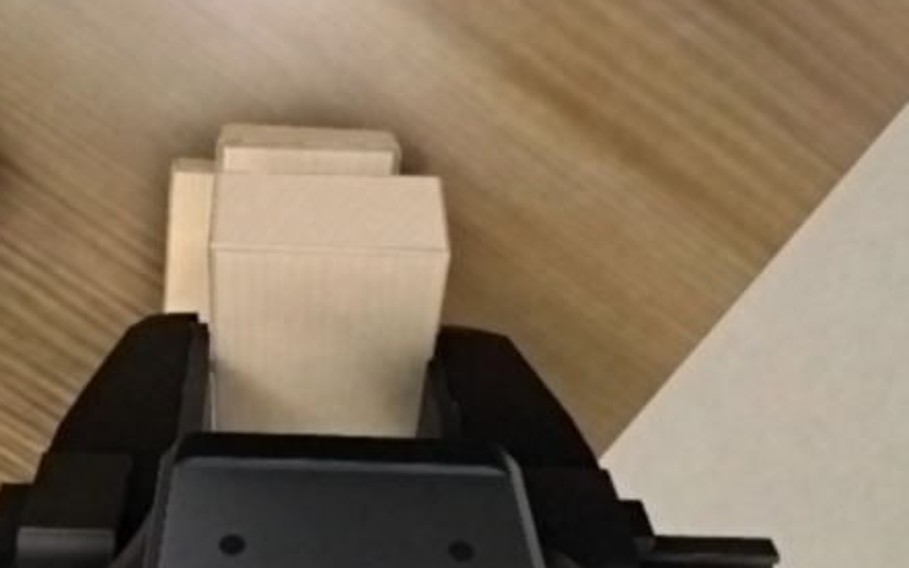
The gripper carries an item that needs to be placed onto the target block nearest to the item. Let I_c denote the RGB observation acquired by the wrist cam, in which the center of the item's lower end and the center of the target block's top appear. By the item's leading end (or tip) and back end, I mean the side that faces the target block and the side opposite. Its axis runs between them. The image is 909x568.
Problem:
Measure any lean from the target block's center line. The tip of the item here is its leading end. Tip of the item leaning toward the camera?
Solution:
Yes
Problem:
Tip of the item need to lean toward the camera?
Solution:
No
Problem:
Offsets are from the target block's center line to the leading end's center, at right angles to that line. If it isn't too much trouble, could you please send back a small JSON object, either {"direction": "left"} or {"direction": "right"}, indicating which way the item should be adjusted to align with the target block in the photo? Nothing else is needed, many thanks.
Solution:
{"direction": "left"}
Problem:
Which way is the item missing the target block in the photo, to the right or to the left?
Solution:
It's missing it to the right.
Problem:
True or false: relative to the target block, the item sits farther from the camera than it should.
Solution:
False
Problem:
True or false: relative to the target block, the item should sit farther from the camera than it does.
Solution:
True
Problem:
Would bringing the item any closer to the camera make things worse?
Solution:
Yes
